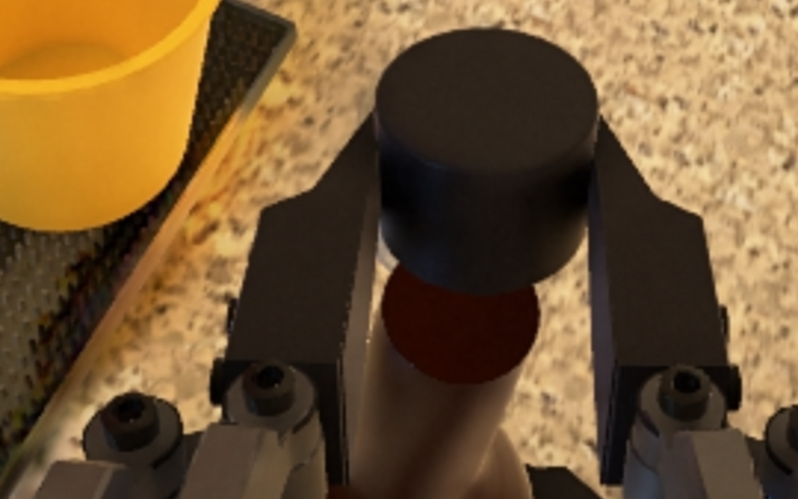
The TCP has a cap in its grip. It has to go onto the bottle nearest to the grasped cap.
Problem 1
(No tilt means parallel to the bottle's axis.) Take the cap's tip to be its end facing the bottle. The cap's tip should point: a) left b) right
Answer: a
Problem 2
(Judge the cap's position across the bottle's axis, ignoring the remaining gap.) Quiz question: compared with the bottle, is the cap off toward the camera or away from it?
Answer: Toward it
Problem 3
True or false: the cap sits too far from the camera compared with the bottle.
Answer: False
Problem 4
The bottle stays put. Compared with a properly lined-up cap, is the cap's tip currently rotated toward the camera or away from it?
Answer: The tip is rotated 11° toward the camera.
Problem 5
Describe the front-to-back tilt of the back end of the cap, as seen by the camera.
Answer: Leaning away from the camera
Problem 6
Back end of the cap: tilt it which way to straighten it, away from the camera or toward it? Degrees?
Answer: Toward the camera, 11°
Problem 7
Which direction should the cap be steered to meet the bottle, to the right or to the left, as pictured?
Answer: It should be steered to the right.
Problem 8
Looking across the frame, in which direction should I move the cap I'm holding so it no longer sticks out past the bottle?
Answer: To the right.
